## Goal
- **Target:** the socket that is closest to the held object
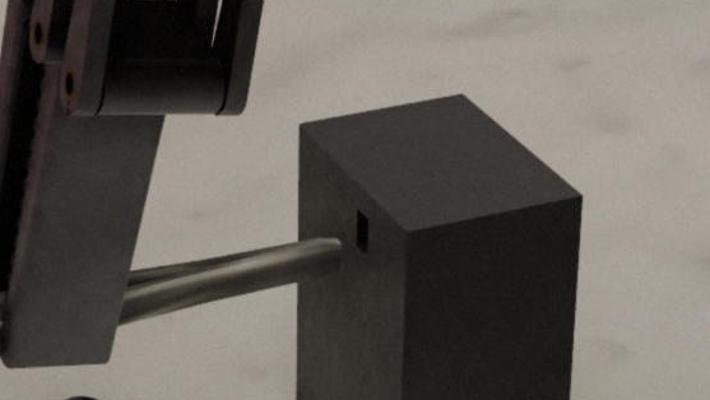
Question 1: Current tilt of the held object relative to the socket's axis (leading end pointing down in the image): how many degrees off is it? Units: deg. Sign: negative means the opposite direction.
0.0
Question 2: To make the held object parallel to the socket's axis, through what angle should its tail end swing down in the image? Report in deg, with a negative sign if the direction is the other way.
0.0
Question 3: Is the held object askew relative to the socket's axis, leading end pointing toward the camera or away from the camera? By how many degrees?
toward, 0.9°
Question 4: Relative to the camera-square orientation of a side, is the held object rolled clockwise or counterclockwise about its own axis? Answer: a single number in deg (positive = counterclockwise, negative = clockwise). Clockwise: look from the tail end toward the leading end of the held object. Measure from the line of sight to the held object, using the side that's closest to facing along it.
-34.9
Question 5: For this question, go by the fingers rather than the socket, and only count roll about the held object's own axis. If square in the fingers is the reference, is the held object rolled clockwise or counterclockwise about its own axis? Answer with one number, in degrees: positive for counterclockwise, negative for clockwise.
0.7
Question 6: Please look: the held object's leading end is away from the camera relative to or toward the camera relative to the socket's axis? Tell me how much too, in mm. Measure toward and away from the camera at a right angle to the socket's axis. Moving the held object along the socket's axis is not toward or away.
away, 6.6 mm
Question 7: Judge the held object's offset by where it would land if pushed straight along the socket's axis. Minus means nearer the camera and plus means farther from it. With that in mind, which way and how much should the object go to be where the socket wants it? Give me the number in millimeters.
-6.6 mm
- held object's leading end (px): [338, 253]
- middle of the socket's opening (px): [362, 233]
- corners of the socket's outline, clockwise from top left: [357, 208], [368, 219], [367, 257], [356, 246]
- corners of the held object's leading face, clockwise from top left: [336, 236], [342, 242], [340, 270], [335, 264]
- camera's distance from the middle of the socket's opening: 51.1 cm
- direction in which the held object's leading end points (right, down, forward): [0.90, -0.16, 0.40]
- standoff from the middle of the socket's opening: 3.3 mm
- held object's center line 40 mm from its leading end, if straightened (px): [158, 291]
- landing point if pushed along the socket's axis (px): [353, 250]
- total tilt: 0.9°
